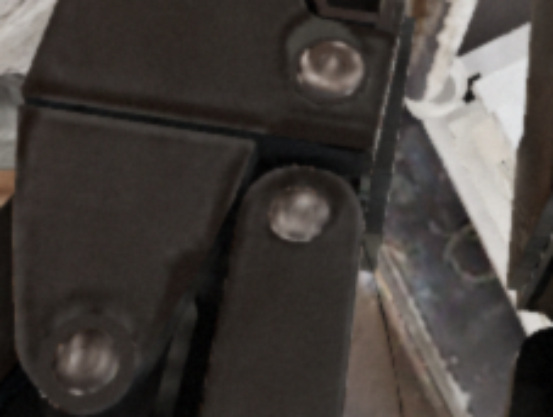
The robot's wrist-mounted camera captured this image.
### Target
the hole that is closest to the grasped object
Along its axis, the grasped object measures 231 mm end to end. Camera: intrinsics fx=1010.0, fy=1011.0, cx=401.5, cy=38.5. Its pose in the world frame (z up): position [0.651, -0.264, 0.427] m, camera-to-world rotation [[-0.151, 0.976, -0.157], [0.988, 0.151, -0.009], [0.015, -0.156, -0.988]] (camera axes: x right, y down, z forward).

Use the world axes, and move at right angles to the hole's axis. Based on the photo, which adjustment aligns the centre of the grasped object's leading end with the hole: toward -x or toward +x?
-x
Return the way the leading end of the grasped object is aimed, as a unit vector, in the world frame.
[0.04, 0.00, -1.00]
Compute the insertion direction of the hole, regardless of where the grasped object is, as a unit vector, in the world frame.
[0.00, 0.00, -1.00]
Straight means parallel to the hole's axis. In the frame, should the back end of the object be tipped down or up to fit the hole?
down
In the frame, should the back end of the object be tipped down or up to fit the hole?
down
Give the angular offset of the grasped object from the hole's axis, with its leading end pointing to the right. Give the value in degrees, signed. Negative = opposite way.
-0.2
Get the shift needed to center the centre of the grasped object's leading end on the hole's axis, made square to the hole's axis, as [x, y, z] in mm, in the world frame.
[-3.0, 6.5, 0.0]
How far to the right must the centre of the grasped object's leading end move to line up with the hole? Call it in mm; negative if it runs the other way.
6.8
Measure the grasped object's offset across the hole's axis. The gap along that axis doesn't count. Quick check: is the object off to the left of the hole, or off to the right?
It's off to the left.
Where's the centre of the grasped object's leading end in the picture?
[420, 77]
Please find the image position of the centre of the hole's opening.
[437, 80]
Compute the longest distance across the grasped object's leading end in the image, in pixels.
50
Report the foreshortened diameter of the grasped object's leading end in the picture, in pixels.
49
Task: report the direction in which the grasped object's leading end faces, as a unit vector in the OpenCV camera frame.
[-0.02, 0.19, 0.98]
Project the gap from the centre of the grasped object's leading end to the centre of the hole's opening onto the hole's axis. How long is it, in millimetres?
Hard to tell from nearly end-on: about 21 to 56 mm. A side view would help.
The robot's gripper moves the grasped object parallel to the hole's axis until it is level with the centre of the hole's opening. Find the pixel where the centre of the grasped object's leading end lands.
[417, 86]
